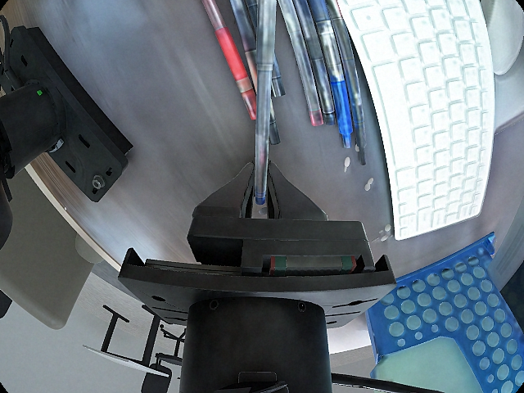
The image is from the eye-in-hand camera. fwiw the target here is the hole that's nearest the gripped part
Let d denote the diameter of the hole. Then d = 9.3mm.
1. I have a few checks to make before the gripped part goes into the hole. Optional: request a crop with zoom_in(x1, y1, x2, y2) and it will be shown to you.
zoom_in(200, 140, 300, 240)
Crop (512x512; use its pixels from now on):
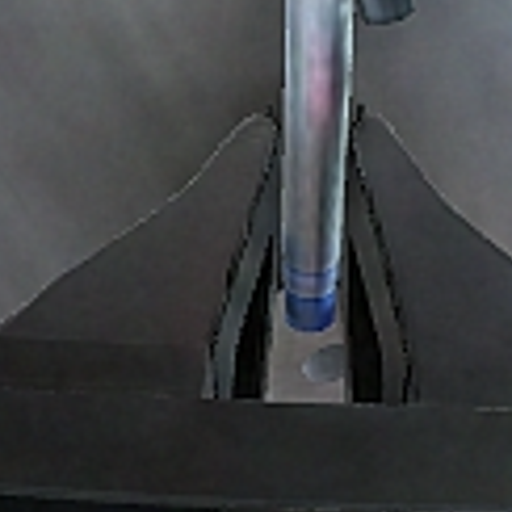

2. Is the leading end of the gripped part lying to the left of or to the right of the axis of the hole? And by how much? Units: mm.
0.8 mm left

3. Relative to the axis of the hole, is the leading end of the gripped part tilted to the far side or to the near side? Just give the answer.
Far side

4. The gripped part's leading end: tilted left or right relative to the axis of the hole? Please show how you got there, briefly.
Leading end at (309, 318)
30 mm back along its center line: (315, 145)
If it were straight, that would be at (245, 151)
The difference has a component of 67.0 px right
At about 7.39 px/mm, that's 67.0 / 7.39 = 9.1 mm
Its rear end leans asin(9.1 / 30) = 18° that way, so its leading end points left
Answer: Left

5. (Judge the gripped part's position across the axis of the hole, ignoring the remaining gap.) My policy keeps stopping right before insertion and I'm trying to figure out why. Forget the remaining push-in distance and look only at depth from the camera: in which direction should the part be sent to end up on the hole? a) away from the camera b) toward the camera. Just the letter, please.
a

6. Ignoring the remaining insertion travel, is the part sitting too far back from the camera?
No.

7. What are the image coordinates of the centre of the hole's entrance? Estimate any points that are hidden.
(331, 362)

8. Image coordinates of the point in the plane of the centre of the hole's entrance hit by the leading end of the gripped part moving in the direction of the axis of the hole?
(330, 374)
